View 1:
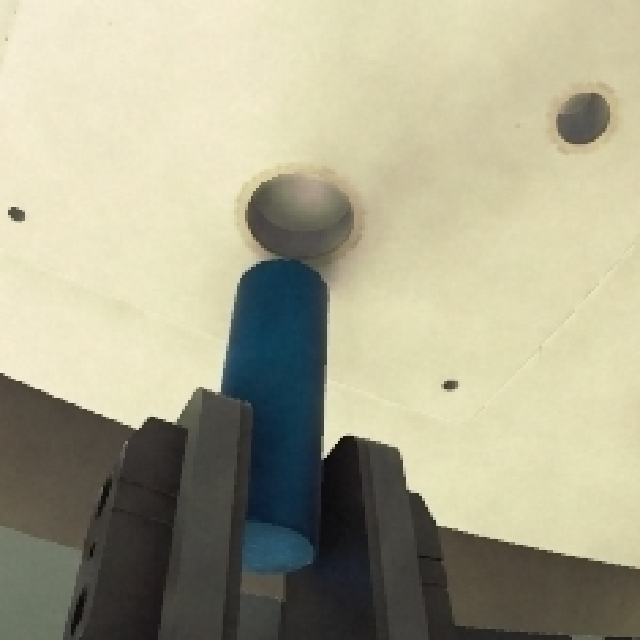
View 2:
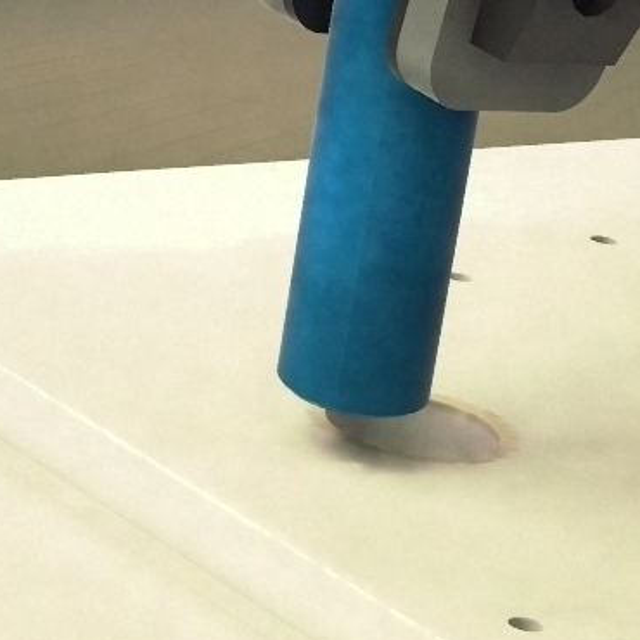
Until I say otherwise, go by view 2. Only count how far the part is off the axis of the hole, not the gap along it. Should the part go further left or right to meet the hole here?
right
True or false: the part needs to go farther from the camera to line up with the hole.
True
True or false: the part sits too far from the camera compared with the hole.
False
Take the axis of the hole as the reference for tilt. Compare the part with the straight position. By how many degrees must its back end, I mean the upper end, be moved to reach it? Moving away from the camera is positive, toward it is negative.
+1.9°
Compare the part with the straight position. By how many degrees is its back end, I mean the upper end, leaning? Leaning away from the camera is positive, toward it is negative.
-1.9°
